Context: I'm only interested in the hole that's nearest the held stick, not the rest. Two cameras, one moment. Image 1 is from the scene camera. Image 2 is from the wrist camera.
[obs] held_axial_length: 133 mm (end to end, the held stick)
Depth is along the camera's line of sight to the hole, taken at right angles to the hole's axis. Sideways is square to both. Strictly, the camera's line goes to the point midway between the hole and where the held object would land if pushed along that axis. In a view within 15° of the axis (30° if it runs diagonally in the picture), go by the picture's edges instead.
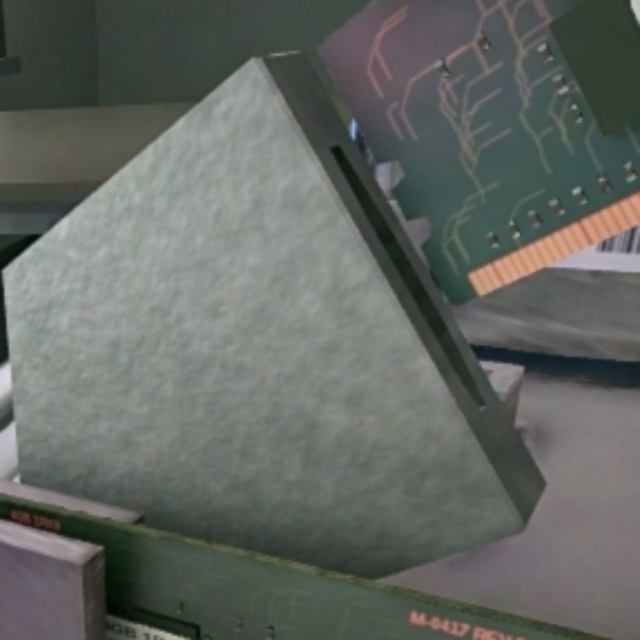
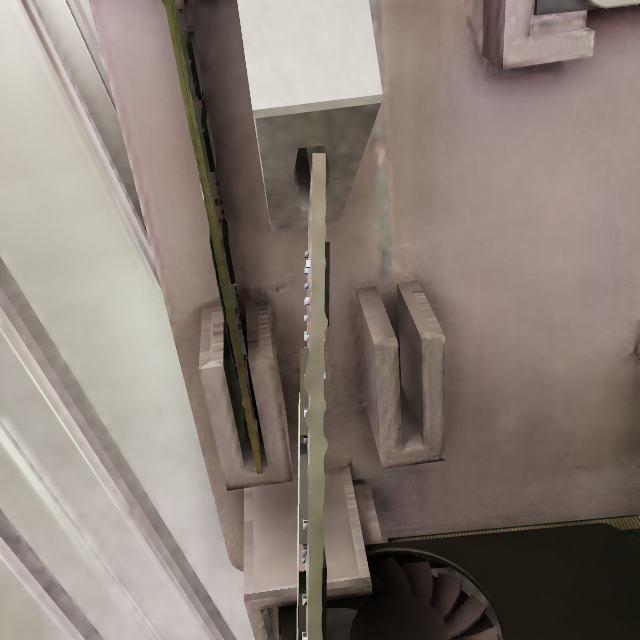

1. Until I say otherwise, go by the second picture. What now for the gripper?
Swing the held stick's back end 9 deg right, pivoting on its leading end. Move the held stick 10.3 mm away from the camera. Then slide it straight in.
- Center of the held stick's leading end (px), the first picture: (387, 178)
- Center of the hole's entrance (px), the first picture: (410, 278)
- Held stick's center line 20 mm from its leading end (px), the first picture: (586, 57)
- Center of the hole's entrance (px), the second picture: (312, 183)
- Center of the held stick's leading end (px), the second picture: (315, 186)
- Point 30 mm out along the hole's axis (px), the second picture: (344, 409)
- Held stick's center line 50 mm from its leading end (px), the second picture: (311, 616)
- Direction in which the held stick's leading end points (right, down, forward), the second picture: [0.01, -1.00, 0.02]
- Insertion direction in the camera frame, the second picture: [-0.14, -0.99, 0.05]
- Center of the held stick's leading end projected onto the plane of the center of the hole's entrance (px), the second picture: (311, 162)
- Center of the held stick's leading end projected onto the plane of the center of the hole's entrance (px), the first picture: (362, 195)
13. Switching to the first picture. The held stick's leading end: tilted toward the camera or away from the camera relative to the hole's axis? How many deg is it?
Away, 8 deg
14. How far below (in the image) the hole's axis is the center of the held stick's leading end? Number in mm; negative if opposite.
-10.3
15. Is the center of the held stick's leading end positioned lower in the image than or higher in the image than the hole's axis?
Higher
